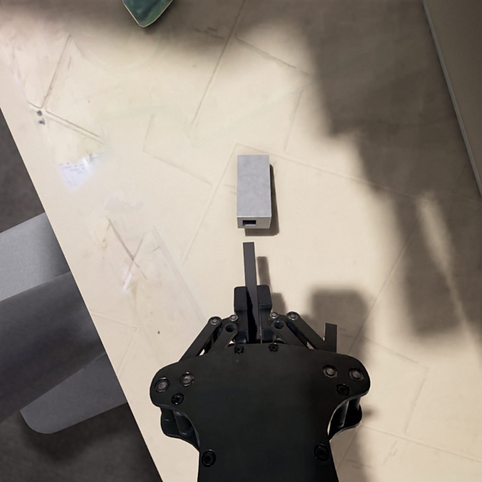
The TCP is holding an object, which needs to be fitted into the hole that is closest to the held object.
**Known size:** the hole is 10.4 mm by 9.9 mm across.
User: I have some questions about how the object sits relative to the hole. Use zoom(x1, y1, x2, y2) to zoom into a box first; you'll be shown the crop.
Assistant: zoom(190, 200, 310, 320)
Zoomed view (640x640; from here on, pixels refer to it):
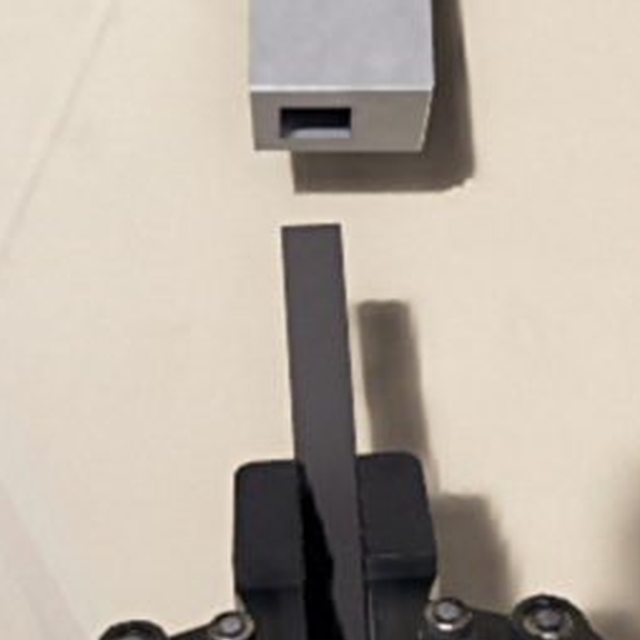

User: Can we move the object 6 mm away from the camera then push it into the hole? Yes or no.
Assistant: No. Tilt the object's tail end 2° left and 6° towards the camera, pivoting on its leading end. Roll it 2° clockwise, as seen from its tail end. Then make that move, and guide it straight in.

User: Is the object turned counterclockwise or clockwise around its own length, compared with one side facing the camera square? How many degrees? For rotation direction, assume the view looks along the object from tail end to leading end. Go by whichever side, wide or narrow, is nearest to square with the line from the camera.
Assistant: Counterclockwise, 1°

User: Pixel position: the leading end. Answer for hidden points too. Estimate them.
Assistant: (311, 231)

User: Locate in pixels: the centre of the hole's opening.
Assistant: (315, 123)

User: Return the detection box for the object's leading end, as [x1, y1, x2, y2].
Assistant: [279, 221, 342, 240]

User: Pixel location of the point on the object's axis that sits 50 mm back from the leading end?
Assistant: (331, 636)

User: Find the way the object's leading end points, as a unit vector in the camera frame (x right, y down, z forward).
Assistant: [-0.04, -0.97, 0.25]

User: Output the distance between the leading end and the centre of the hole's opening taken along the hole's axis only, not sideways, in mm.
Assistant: 18 mm

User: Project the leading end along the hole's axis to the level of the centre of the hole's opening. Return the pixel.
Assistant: (311, 105)

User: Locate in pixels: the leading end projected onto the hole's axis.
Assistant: (315, 246)
